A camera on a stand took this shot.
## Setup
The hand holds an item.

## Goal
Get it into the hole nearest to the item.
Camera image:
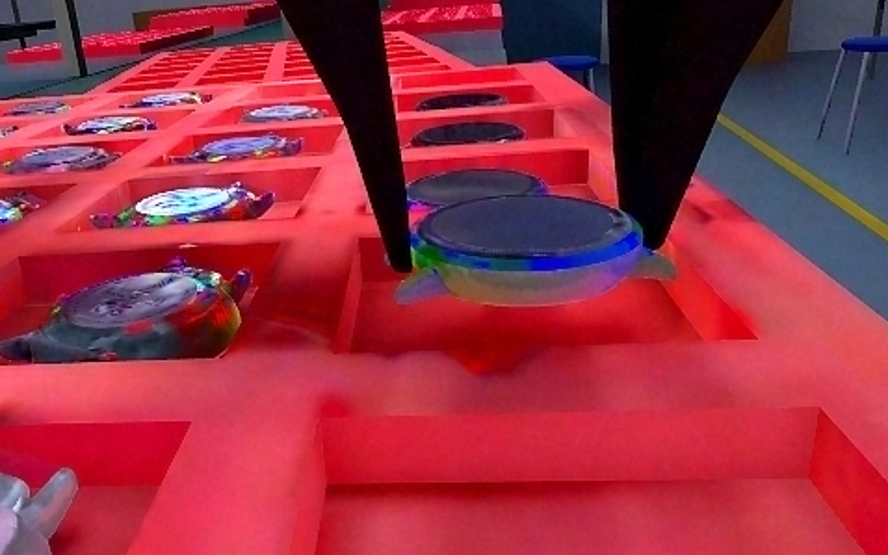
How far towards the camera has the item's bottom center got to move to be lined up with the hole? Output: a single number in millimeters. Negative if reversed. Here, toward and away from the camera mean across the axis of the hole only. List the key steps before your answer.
Bottom at (521,276), hole at (517,278)
Gap along the axis ≈ 1.9 mm
Pushed straight in, it lands at (521,285)
Its miss has a component of 6.3 px nearer to the camera
Scale that way ≈ 1.97 px/mm
Offset = 6.3 / 1.97 = 3.2 mm
So: -3.2
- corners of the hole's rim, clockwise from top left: (357,238), (654,223), (761,340), (330,354)
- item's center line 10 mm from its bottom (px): (521,226)
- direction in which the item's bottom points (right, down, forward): [0.08, 0.94, 0.33]
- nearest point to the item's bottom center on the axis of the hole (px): (517,270)
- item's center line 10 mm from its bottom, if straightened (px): (521,226)
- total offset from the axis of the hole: 3.3 mm
